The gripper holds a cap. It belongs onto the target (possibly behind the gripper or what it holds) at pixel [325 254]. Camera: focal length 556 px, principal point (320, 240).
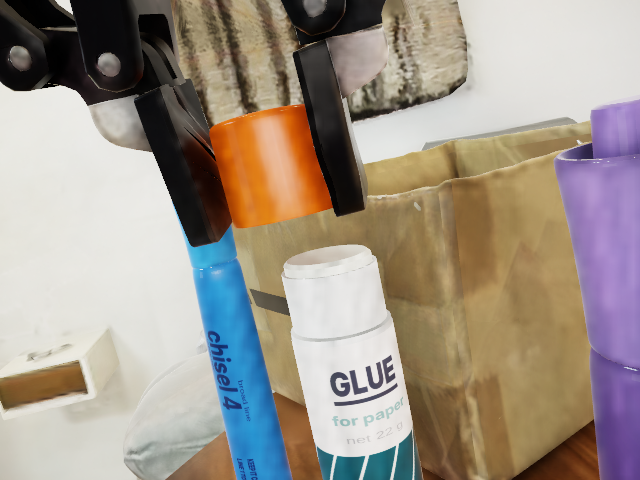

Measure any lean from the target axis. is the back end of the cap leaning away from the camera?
yes
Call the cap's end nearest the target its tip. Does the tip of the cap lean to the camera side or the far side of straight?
It leans to the camera side, by 2.0°.
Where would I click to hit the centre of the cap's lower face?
(287, 215)
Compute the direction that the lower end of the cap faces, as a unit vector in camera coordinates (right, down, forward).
[0.22, 0.97, 0.13]
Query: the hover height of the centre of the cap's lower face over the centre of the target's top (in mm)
12
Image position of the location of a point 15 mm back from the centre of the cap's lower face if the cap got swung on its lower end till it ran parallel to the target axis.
(275, 156)
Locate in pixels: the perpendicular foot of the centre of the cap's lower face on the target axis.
(316, 209)
